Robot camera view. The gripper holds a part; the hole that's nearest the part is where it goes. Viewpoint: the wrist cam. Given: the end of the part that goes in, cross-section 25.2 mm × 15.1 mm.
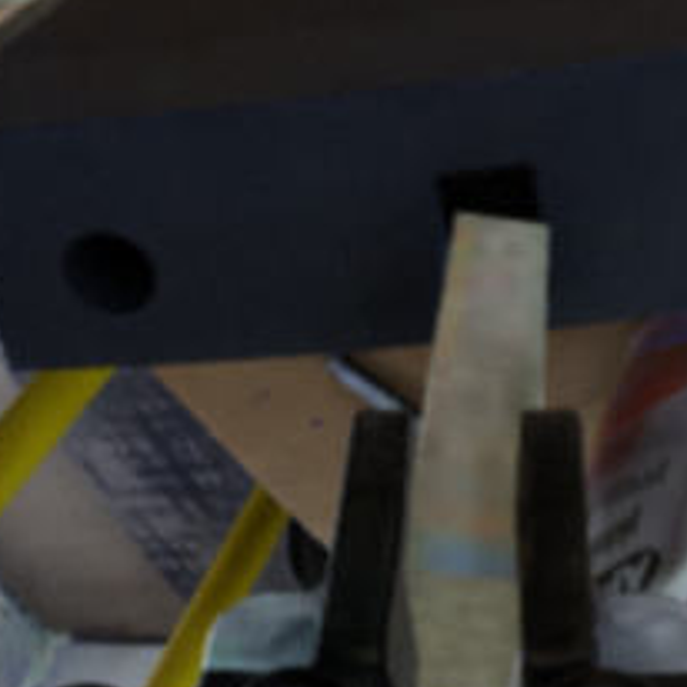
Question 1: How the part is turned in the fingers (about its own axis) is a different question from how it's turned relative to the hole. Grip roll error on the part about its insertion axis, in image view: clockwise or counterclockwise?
clockwise
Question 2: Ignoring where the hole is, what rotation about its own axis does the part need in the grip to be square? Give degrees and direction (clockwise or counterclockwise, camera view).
10.5° counterclockwise
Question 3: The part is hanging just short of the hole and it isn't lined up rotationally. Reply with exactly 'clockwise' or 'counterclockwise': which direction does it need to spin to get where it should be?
counterclockwise
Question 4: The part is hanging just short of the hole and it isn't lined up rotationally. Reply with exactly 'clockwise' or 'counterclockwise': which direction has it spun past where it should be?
clockwise
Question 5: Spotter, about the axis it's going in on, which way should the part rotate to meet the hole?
Counterclockwise
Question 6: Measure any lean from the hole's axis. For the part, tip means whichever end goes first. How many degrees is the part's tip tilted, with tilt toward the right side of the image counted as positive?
5.2°
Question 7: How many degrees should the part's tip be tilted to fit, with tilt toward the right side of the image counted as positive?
-5.2°
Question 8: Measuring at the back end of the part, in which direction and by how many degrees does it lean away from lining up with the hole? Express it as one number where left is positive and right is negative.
+5.2°
